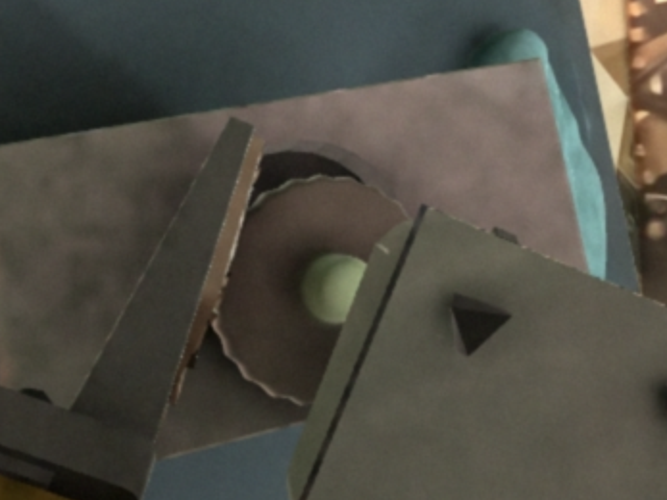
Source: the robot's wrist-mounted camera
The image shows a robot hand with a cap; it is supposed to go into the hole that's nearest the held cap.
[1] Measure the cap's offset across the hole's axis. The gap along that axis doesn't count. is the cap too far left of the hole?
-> no
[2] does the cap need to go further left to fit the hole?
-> yes
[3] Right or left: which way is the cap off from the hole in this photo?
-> It's off to the right.
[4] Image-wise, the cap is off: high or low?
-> Low
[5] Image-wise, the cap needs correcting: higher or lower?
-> Higher
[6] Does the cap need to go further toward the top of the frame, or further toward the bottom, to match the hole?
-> Further toward the top
